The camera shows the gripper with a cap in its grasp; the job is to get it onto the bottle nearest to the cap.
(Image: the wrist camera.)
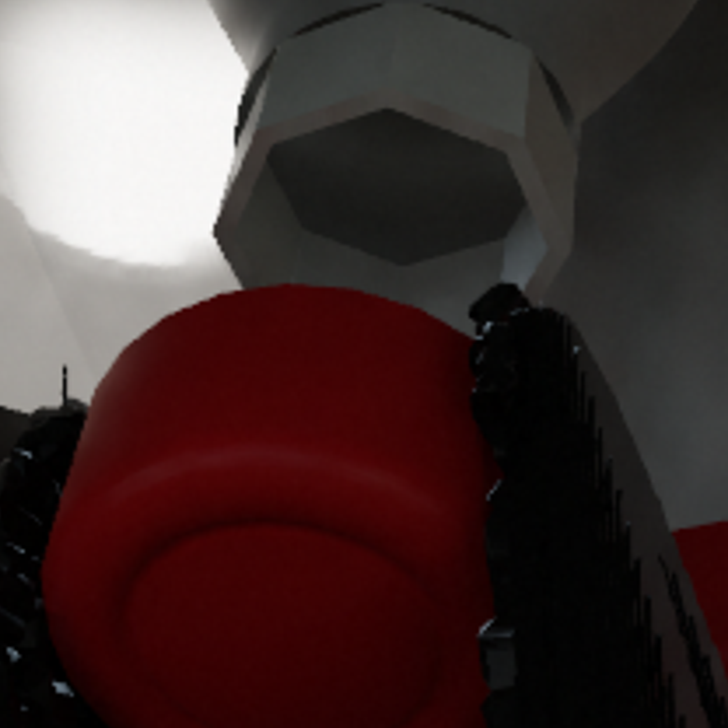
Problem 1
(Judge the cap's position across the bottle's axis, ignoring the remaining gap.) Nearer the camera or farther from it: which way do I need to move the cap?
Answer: Nearer the camera.

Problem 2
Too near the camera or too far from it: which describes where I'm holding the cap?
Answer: Too far from it.

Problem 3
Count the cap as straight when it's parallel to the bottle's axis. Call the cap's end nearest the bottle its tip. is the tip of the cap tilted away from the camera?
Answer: yes

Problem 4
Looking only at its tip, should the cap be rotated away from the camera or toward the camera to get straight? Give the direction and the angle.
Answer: Toward the camera, 4°

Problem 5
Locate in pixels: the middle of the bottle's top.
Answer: (387, 241)

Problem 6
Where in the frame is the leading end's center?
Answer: (314, 481)

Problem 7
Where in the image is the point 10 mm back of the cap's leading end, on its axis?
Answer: (293, 594)

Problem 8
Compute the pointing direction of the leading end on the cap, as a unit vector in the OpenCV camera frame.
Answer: [0.20, -0.63, 0.75]

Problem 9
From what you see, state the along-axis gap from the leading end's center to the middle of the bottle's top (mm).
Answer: 19.7 mm

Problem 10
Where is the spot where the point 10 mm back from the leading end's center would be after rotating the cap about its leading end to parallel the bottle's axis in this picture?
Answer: (291, 601)

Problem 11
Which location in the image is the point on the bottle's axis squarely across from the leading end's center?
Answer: (353, 438)

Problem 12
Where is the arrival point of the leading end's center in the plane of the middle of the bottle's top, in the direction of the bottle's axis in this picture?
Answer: (352, 284)
